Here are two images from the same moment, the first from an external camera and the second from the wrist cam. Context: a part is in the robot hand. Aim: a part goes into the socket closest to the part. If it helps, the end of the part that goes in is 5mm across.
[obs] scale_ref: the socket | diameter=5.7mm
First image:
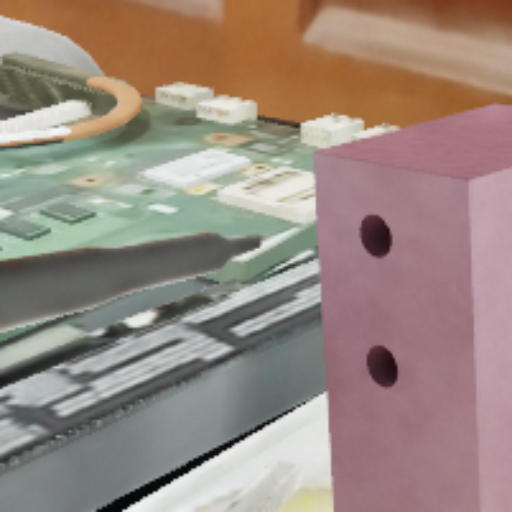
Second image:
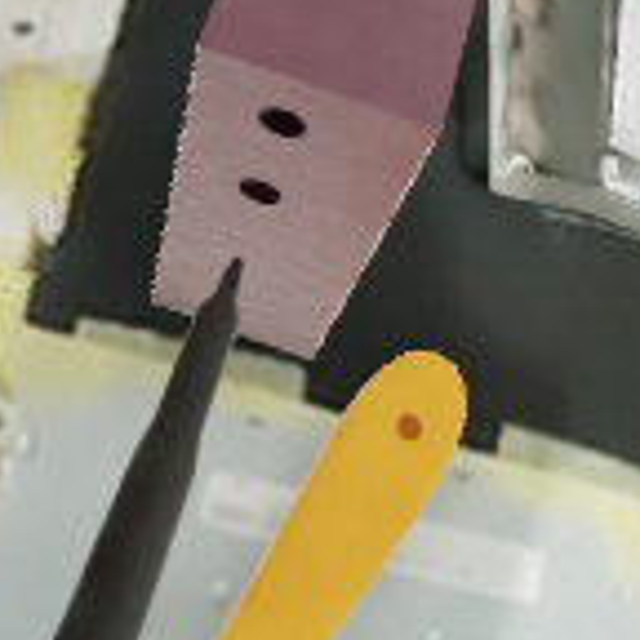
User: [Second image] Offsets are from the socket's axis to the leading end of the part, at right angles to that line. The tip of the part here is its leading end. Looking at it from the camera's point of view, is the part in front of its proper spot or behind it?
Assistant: front

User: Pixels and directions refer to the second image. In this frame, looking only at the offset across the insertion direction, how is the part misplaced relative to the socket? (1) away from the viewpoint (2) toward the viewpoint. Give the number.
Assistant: 2

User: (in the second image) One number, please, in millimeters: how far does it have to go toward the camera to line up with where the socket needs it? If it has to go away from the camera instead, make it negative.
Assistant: -4 mm

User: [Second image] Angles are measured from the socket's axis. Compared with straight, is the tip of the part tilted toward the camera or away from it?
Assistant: The tip is tilted 4° away from the camera.
